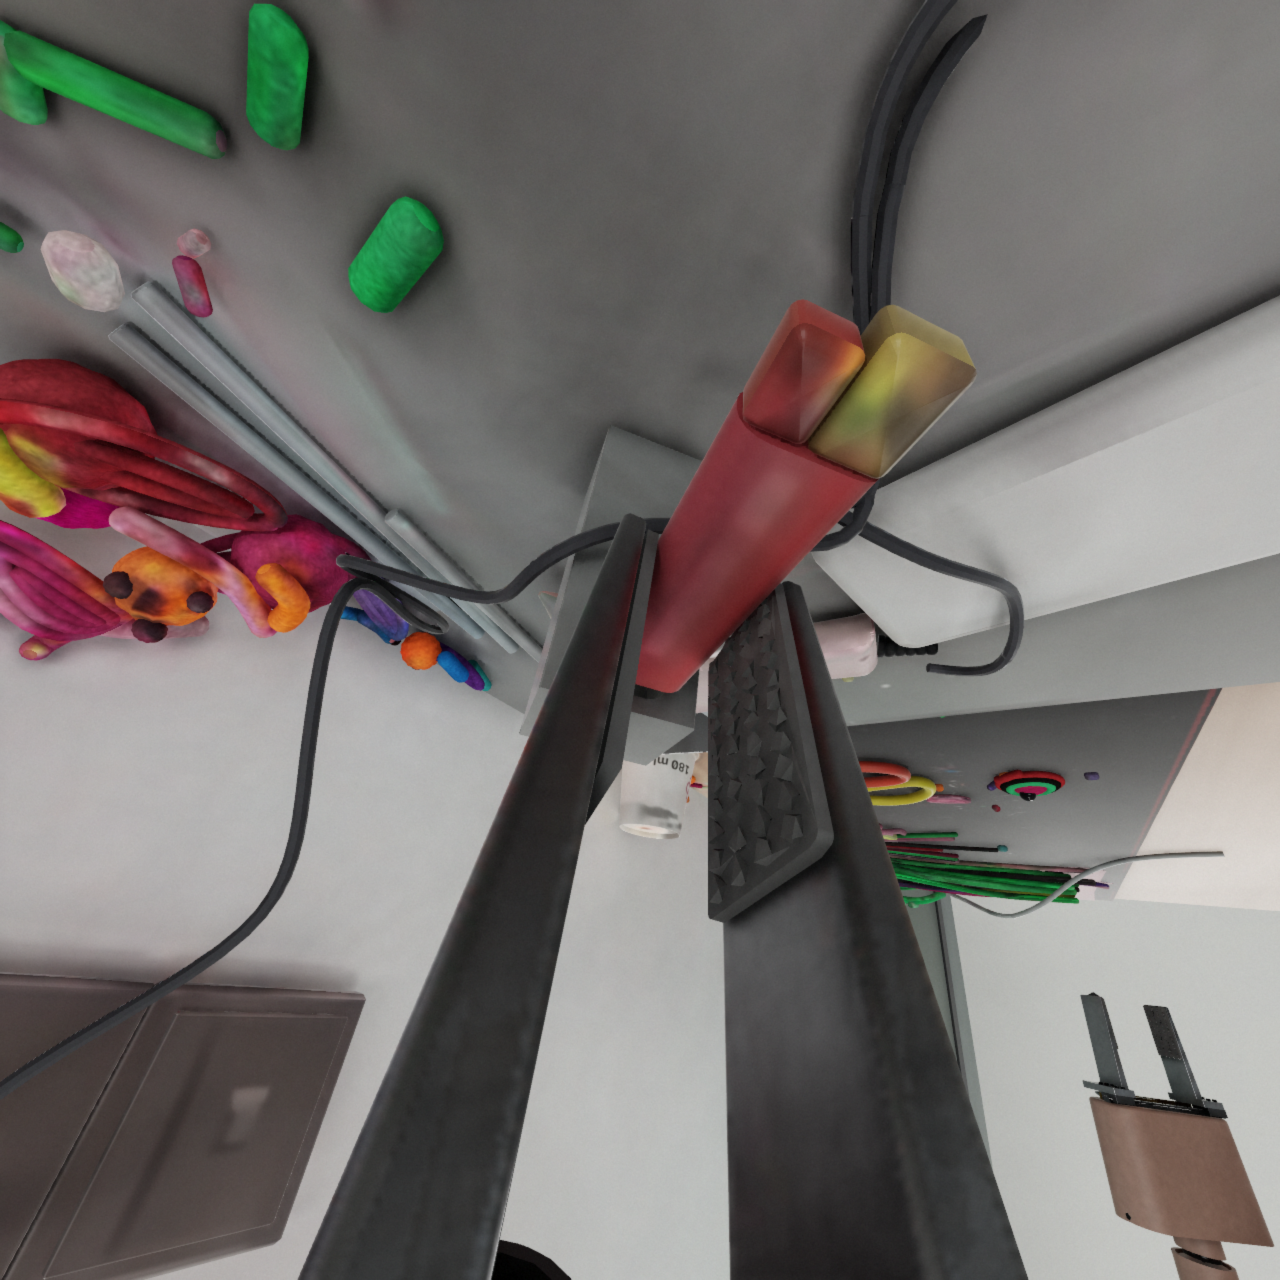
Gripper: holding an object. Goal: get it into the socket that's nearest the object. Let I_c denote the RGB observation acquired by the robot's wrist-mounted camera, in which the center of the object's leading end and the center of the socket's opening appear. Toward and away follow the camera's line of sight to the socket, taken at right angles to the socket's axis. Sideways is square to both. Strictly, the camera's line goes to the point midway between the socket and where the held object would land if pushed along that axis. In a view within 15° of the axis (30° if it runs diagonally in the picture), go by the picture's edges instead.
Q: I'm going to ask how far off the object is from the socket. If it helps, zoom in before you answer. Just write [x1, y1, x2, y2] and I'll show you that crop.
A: [430, 340, 880, 790]
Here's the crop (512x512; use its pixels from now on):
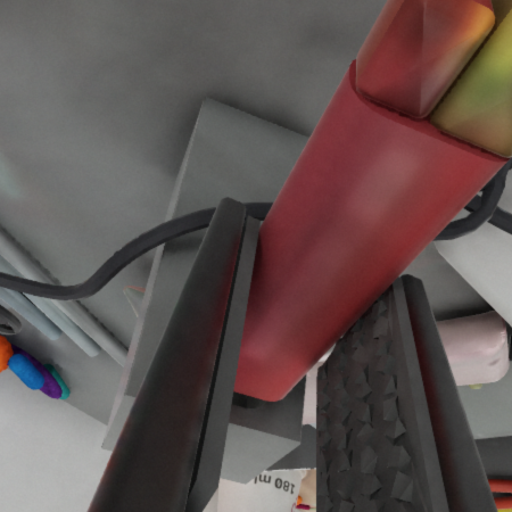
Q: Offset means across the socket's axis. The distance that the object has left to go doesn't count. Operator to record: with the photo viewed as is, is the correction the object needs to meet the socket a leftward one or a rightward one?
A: Leftward
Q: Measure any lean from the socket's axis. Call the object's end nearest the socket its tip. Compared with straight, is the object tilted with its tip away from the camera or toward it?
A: It's tilted with its tip toward the camera.
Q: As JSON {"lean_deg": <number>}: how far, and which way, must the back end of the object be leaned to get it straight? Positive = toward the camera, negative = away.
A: {"lean_deg": 3}
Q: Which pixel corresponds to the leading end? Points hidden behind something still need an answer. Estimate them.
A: (239, 371)
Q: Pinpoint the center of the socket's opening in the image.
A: (219, 370)
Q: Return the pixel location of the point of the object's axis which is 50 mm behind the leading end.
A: (365, 201)
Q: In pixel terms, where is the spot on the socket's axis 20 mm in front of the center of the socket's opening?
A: (252, 325)
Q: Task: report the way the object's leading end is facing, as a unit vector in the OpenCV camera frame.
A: [-0.33, 0.49, 0.80]
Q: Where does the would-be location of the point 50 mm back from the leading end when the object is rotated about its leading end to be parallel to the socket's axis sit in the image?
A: (365, 215)
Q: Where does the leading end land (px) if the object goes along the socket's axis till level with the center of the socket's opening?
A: (232, 380)
